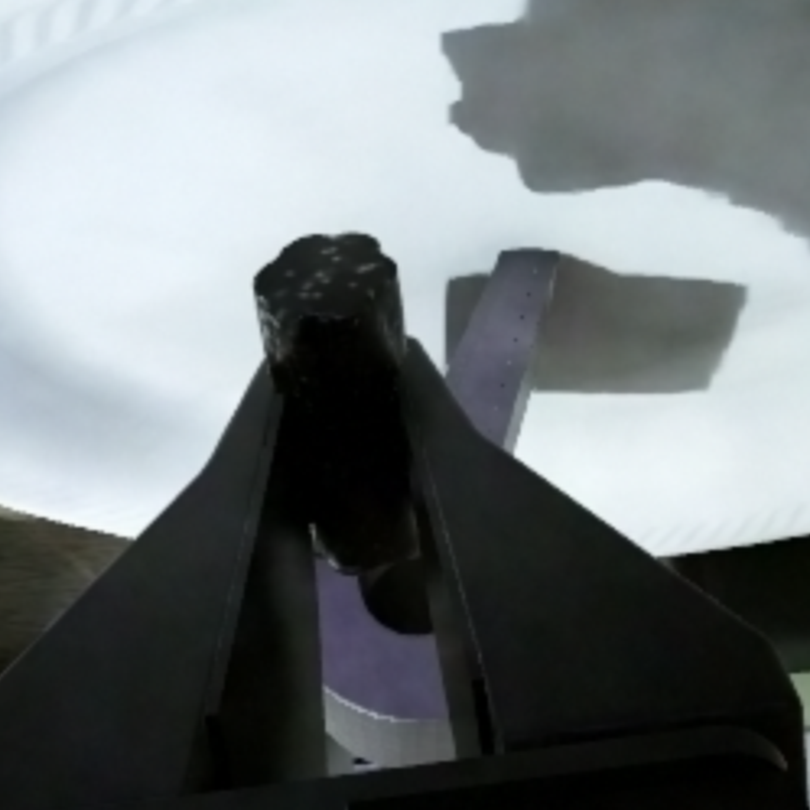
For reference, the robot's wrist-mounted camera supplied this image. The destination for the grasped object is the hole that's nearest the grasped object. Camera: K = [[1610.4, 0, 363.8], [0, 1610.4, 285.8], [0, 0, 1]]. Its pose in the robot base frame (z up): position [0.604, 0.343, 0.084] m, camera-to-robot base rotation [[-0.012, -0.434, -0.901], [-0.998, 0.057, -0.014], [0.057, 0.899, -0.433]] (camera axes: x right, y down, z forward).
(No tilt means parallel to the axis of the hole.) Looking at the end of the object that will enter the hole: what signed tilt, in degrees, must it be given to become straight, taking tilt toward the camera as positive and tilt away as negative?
-28°
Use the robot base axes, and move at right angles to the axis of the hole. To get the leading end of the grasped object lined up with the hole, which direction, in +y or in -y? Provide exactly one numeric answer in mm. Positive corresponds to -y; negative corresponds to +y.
6.2
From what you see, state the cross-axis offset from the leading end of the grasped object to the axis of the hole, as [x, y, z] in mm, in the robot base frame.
[0.1, -6.2, -3.0]
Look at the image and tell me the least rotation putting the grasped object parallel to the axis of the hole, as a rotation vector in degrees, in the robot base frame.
[1, -28, -4]
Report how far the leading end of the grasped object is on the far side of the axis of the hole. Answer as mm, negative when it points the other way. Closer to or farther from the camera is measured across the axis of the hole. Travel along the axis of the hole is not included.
-3.0
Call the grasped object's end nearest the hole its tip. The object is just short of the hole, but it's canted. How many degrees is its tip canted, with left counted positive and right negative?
-4°
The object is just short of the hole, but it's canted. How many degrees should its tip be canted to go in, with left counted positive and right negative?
+4°
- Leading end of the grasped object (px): (366, 528)
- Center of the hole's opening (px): (417, 572)
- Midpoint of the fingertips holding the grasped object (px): (352, 393)
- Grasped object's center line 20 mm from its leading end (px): (345, 401)
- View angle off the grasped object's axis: 45°
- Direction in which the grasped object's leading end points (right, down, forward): [0.12, 0.79, 0.60]
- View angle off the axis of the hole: 16°
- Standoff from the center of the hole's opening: 31.3 mm
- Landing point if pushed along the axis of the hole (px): (373, 596)
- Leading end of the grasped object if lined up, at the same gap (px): (417, 501)
